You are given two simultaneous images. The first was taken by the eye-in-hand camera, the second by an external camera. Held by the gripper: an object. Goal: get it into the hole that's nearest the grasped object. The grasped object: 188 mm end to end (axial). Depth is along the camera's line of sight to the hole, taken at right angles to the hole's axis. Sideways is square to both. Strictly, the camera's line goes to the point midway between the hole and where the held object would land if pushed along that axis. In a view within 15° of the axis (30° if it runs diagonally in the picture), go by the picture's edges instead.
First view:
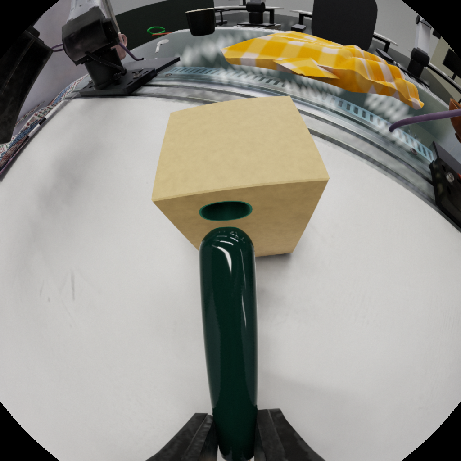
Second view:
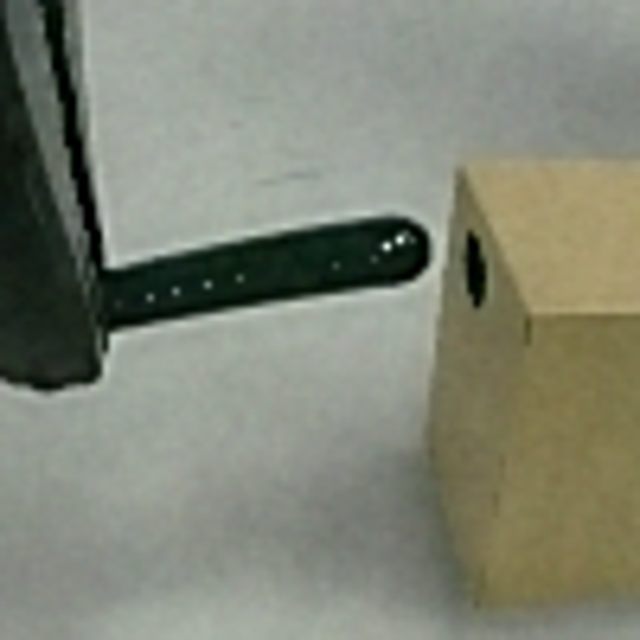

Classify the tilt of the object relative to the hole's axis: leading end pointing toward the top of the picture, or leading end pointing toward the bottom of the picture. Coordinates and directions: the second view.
Up

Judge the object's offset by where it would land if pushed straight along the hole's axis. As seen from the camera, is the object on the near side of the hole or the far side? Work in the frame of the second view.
near

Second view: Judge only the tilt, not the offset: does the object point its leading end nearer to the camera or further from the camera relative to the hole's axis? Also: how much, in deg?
6° nearer

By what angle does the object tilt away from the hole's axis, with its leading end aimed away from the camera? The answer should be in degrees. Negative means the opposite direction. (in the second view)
-6

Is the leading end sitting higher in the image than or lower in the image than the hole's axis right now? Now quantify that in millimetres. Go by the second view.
5 mm higher

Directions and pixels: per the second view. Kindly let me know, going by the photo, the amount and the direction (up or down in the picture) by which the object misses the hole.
Up, 5 mm
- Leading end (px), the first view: (225, 228)
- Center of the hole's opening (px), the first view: (225, 211)
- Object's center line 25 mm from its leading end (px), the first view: (229, 324)
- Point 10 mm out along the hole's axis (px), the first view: (227, 242)
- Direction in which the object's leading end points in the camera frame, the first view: [-0.04, -0.96, 0.26]
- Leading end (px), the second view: (431, 244)
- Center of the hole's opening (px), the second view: (474, 270)
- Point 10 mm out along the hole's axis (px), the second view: (416, 272)
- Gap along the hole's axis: 8 mm
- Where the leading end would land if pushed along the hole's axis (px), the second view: (479, 243)
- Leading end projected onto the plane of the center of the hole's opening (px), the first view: (224, 201)

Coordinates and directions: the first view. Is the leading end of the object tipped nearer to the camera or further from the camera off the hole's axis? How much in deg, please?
8° nearer

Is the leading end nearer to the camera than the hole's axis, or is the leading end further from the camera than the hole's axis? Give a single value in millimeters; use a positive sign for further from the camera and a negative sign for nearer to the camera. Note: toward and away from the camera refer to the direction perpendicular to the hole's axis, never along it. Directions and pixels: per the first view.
-6
